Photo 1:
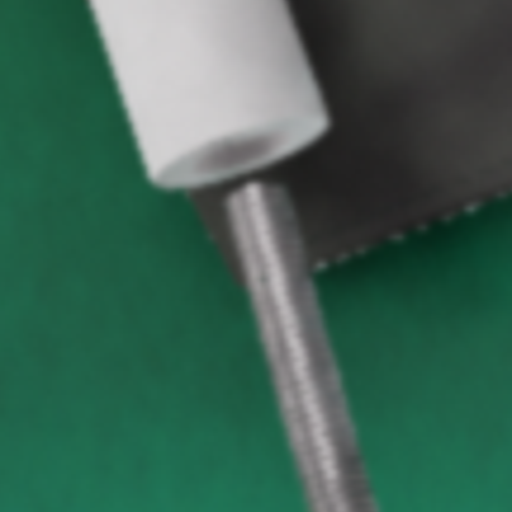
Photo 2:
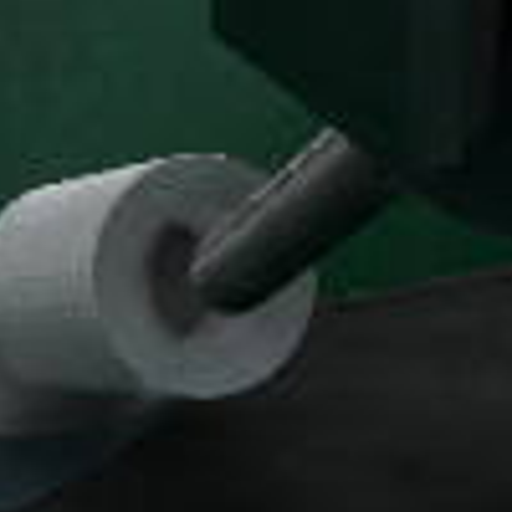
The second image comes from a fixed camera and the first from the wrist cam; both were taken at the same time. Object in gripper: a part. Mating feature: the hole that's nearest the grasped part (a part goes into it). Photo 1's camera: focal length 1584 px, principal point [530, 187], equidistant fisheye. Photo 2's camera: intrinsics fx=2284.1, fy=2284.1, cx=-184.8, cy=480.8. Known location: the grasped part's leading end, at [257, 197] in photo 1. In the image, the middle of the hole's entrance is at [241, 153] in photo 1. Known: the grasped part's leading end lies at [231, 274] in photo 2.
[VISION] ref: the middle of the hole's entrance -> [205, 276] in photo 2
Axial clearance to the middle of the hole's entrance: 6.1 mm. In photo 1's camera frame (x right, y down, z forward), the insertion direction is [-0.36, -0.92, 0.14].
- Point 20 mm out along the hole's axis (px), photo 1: [294, 300]
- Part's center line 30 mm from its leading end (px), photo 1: [317, 418]
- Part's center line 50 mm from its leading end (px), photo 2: [473, 71]
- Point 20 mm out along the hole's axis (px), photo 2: [296, 267]
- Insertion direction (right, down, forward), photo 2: [-0.24, -0.05, 0.97]
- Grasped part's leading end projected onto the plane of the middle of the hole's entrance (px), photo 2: [205, 276]
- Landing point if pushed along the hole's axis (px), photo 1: [241, 153]

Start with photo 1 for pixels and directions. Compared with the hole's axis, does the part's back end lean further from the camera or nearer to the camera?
Nearer

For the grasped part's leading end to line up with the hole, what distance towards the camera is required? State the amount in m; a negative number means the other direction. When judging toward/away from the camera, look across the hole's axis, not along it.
0.0000

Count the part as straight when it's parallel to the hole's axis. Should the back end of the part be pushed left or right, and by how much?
Right, 5°

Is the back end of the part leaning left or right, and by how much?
Left, 5°

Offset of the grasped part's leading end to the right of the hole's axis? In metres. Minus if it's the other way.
0.0000
